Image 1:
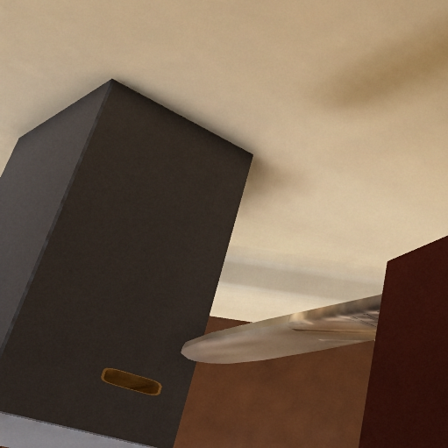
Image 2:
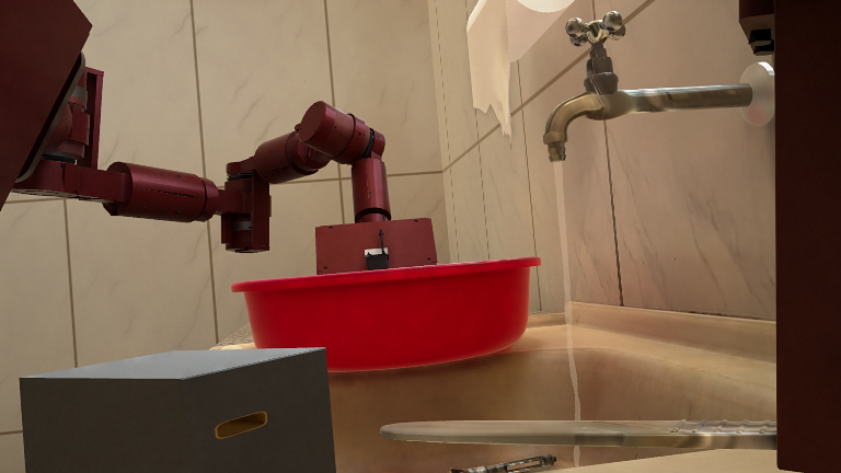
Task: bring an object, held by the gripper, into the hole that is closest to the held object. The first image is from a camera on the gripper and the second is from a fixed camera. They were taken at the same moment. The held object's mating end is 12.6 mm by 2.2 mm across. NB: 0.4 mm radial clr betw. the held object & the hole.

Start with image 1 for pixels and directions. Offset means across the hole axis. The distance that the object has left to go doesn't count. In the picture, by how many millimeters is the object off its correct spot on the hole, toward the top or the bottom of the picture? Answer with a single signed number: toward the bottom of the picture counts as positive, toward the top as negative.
-3.1 mm

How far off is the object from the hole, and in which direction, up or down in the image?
3.1 mm up

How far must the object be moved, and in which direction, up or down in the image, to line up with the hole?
3.1 mm down

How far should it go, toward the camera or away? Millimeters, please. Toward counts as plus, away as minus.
-4.5 mm

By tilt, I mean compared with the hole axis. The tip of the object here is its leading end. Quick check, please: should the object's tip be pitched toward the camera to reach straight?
Yes

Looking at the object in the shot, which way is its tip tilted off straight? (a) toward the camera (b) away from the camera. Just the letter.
b
